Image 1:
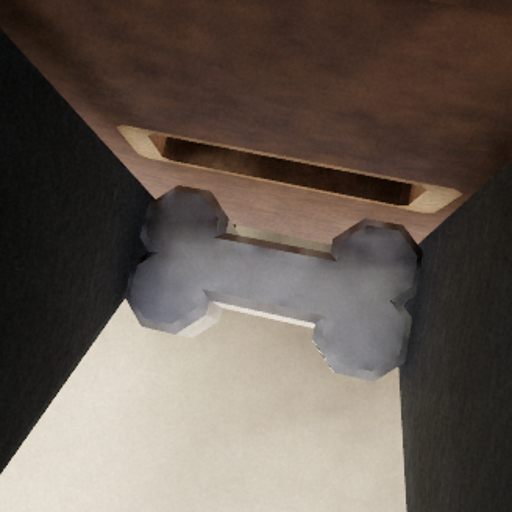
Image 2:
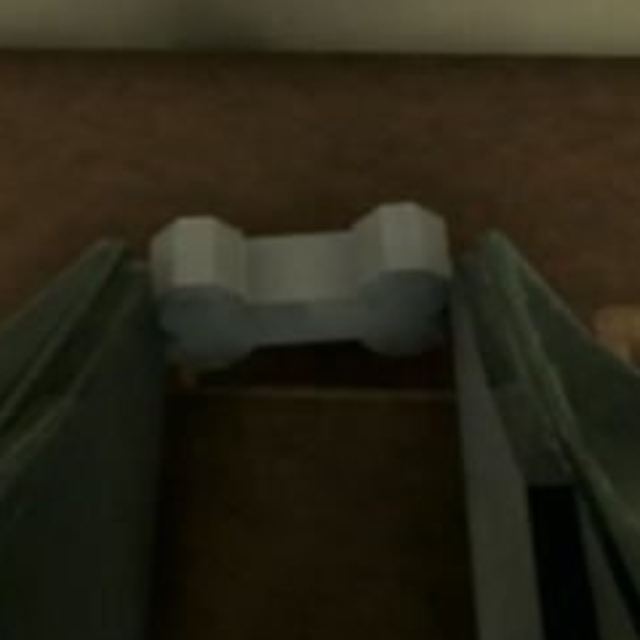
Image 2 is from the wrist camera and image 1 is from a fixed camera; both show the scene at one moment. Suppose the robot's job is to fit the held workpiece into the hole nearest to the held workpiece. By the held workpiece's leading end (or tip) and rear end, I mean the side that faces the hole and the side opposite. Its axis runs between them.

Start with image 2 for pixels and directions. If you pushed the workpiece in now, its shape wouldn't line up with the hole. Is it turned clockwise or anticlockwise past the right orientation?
It's turned anticlockwise past it.
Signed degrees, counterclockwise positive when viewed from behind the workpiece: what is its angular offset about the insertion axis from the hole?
+6.4
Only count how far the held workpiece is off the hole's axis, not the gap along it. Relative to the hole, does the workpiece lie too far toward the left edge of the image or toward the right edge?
It lies too far toward the left edge.
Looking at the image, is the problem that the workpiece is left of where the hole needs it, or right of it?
It's left of it.
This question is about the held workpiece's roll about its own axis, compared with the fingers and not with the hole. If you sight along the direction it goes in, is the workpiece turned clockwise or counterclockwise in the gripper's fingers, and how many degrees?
Counterclockwise, 2.4 degrees
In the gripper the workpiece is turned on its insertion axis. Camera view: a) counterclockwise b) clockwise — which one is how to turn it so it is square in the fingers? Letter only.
b
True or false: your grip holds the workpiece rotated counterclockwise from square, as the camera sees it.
True
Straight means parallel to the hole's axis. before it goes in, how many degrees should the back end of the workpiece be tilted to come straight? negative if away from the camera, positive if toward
-3.8°
